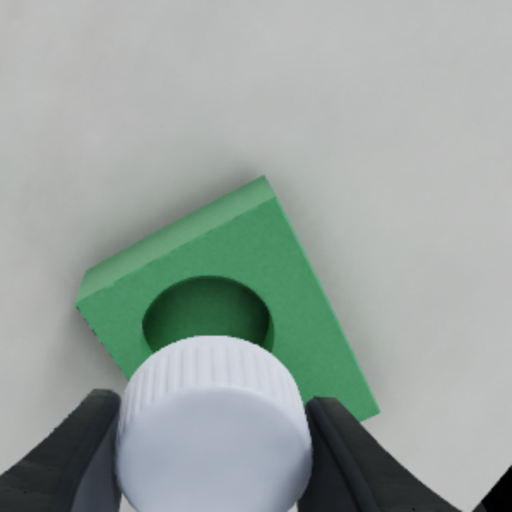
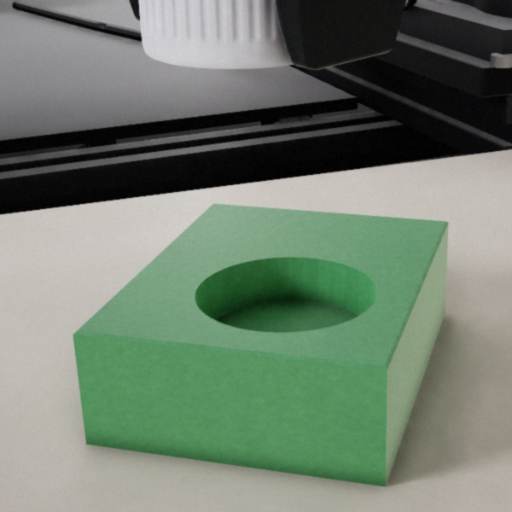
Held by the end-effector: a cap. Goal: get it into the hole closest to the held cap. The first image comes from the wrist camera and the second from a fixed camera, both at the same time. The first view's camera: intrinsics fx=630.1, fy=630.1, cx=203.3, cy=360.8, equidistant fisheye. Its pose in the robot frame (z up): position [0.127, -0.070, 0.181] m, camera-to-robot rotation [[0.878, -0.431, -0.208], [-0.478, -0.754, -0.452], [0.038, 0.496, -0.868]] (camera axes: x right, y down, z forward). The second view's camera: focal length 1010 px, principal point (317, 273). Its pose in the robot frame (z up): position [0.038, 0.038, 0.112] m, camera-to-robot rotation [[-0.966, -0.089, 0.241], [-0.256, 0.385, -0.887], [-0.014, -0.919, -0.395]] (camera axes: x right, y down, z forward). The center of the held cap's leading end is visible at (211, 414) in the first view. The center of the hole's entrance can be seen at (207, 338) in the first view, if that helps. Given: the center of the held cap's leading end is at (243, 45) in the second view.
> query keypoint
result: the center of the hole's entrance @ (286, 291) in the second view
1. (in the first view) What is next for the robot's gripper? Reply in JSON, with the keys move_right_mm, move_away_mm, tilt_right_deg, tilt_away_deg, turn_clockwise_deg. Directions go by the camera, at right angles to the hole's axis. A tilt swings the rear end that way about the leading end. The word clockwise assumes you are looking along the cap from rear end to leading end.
{"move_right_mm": 0.7, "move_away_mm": 10.4, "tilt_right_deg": 1, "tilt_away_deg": 1, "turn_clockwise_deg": 0}
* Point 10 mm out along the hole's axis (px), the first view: (209, 355)
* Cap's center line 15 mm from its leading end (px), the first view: (213, 460)
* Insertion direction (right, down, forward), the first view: [-0.04, -0.50, 0.87]
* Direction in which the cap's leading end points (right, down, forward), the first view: [-0.02, -0.48, 0.88]
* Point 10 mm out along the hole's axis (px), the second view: (284, 247)
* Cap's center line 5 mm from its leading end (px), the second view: (242, 17)
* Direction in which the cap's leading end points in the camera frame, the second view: [0.01, 0.91, 0.42]
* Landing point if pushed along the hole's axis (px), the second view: (254, 309)
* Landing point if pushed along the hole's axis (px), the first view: (202, 304)
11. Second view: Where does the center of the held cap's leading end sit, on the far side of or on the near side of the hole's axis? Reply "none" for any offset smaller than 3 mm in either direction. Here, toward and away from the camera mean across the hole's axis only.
Near side
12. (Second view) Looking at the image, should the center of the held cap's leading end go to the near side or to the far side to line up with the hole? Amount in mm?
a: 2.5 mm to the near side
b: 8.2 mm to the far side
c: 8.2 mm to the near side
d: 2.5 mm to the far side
b
